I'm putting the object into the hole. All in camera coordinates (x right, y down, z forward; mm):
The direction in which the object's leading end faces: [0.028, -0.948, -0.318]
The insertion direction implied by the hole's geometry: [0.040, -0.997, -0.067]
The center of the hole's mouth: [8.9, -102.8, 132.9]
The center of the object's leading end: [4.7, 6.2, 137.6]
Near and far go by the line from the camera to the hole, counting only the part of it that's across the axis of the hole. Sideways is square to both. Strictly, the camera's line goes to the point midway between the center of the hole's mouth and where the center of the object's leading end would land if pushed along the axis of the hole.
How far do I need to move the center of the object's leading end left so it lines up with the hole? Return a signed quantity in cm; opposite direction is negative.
0.03
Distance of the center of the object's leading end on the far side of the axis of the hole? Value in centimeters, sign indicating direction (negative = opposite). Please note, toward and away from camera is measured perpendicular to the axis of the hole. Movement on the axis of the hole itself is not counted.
-0.26
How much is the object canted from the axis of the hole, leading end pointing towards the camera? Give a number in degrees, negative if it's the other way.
15
